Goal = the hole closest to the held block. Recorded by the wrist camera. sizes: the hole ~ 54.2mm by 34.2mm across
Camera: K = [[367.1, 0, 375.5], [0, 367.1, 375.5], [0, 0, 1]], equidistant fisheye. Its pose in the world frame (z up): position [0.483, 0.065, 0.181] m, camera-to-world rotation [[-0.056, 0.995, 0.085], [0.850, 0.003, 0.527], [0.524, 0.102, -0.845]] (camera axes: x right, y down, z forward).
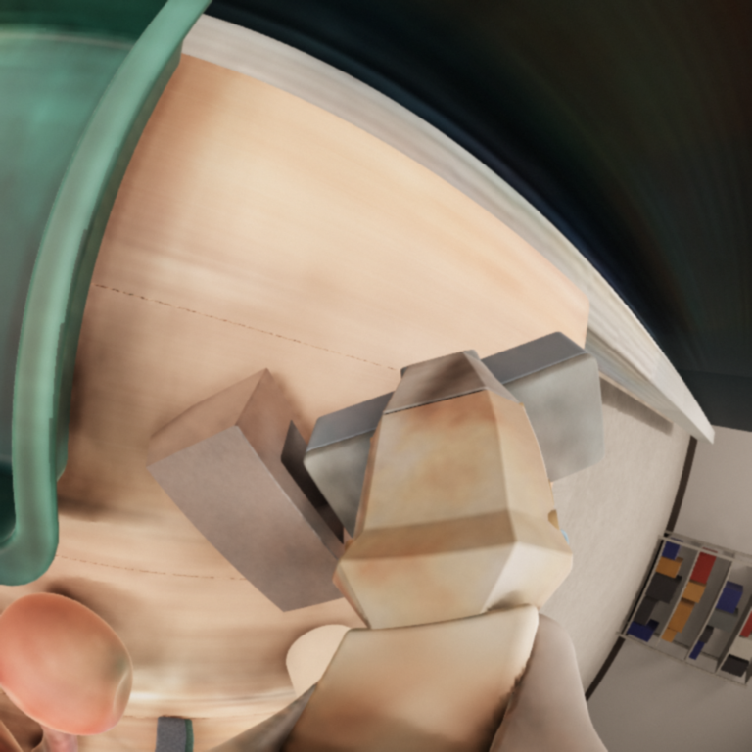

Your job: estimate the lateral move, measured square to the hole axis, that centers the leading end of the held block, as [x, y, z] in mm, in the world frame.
[-3.3, -4.4, 3.2]
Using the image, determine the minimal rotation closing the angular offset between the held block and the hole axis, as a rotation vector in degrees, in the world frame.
[-5, -5, 2]
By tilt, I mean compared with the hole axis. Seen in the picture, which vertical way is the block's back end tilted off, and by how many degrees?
Down, 6°
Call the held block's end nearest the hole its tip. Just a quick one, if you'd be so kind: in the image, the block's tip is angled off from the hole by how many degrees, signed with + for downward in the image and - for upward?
-6°
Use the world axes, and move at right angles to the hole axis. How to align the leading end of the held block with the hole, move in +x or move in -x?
-x
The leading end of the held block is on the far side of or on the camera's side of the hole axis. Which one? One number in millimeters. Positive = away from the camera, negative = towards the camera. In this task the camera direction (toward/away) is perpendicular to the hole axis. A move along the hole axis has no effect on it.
6
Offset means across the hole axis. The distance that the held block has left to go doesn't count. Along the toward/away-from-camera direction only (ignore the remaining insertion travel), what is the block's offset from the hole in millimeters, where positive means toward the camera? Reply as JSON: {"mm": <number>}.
{"mm": -6}
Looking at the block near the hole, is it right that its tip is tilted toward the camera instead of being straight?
No
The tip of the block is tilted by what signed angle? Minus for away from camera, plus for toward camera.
-5°
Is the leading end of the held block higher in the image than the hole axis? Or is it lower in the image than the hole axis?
lower
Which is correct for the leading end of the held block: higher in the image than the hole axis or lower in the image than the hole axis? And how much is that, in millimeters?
2 mm lower
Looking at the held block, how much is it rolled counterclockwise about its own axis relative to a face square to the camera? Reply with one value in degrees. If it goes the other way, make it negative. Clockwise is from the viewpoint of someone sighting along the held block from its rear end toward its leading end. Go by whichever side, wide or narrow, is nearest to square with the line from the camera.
36
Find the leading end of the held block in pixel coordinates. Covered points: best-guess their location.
(332, 481)
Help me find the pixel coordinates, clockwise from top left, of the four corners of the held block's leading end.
(314, 419), (357, 495), (352, 541), (299, 461)
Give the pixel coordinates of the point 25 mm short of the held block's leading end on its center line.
(382, 467)
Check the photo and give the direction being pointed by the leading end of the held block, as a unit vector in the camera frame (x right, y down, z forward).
[-0.92, 0.33, 0.19]
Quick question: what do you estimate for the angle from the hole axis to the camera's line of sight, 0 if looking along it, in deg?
70
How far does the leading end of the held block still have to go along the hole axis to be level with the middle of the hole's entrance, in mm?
6 mm
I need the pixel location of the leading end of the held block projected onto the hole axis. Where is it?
(327, 478)
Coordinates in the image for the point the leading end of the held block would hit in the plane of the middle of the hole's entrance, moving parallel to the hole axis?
(322, 485)
